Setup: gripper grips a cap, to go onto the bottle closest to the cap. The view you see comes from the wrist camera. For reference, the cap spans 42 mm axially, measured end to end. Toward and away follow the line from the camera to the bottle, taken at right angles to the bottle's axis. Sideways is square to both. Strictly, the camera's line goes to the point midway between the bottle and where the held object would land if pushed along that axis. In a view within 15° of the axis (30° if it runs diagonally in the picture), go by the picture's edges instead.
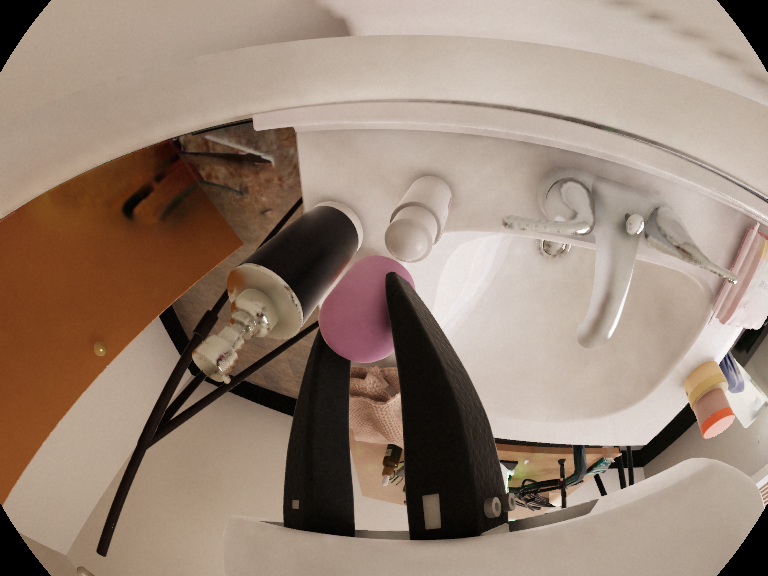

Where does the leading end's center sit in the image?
(379, 288)
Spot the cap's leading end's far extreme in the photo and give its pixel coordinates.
(367, 314)
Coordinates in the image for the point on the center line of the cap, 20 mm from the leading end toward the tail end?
(368, 309)
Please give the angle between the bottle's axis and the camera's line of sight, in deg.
30
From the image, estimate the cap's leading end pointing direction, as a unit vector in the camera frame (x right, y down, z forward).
[0.25, -0.47, 0.84]
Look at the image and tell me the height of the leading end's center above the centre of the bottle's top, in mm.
34
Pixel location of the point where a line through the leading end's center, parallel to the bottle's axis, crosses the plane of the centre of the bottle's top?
(396, 257)
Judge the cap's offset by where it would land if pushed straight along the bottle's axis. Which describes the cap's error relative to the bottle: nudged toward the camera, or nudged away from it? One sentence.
It's nudged away from the camera.
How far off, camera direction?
7 mm too far from the camera.
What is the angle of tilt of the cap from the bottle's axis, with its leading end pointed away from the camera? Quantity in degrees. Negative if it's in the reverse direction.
+6
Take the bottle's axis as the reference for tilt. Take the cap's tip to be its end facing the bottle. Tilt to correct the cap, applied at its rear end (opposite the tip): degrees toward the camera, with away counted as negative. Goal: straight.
-6°
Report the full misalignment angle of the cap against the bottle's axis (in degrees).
6
